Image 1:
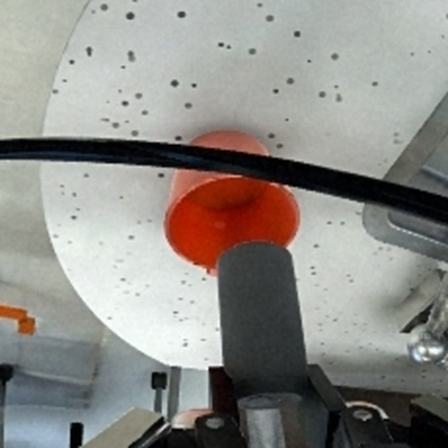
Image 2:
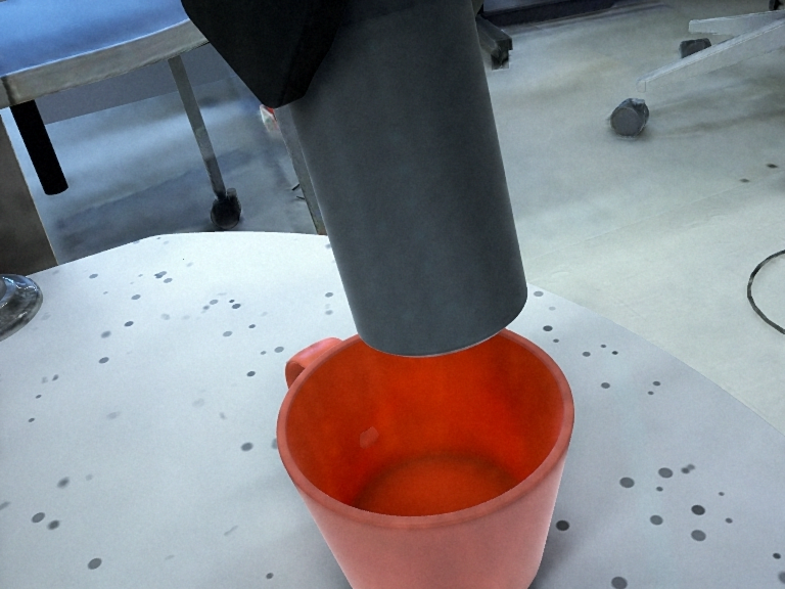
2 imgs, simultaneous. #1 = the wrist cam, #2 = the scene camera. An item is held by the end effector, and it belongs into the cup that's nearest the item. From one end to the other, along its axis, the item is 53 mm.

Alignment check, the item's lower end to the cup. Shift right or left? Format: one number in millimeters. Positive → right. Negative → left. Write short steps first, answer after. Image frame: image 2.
Leading end at (443, 317), cup at (422, 404)
Gap along the axis ≈ 28.9 mm
Pushed straight in, it lands at (457, 444)
Its miss has a component of 29.8 px right
Scale that way ≈ 5.35 px/mm
Offset = 29.8 / 5.35 = 5.6 mm
Answer: -5.6
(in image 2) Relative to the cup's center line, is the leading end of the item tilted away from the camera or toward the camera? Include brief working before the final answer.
If it were straight, the item would be seen about 54° from end-on
It's seen about 62° from end-on
Its back end leans 62 - 54 = 8° away from the camera, so its leading end points toward the camera
Answer: Toward
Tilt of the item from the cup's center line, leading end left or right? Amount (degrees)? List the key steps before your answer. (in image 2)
Leading end at (443, 317)
30 mm back along its center line: (398, 139)
If it were straight, that would be at (424, 144)
The difference has a component of 24.3 px left
At about 7.03 px/mm, that's 24.3 / 7.03 = 3.5 mm
Its back end leans asin(3.5 / 30) = 7° that way, so its leading end points right
Answer: Right, 7°
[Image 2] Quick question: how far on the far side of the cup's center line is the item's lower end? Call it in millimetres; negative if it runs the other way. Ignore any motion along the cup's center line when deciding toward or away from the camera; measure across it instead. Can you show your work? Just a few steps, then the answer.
Image 2: leading end at (443, 317), cup at (422, 404)
Image 1: leading end at (253, 258), cup at (233, 227)
Let g be the gap along the axis, d the offset away from image 2's camera, and s the offset to the right in image 2
s ≈ 5.6 mm
In image 2 it looks 13.4 mm out along the axis: 0.74 g + 0.67 d - 0.02 s = 13.4
In image 1 it looks 5.8 mm across the axis (right is positive): -0.78 d - 0.62 s = 5.8
Solving: g = 29.0 mm, d = -11.9 mm
Answer: -11.9
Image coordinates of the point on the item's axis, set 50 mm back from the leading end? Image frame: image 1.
(267, 392)
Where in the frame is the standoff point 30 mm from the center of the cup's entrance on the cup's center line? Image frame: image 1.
(241, 282)
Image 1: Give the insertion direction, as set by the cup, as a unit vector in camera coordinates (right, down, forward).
[-0.03, -0.84, 0.55]
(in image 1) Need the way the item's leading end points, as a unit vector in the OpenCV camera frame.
[-0.03, -0.92, 0.38]
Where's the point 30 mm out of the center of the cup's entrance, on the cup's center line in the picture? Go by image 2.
(404, 275)
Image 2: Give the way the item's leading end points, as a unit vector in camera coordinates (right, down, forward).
[0.24, 0.87, 0.43]
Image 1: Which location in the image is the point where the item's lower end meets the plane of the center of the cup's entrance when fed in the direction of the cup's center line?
(244, 205)
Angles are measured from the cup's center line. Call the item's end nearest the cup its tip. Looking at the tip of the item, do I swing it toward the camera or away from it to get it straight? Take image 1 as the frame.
Away
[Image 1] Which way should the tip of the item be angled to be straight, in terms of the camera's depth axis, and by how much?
Away from the camera, 10°
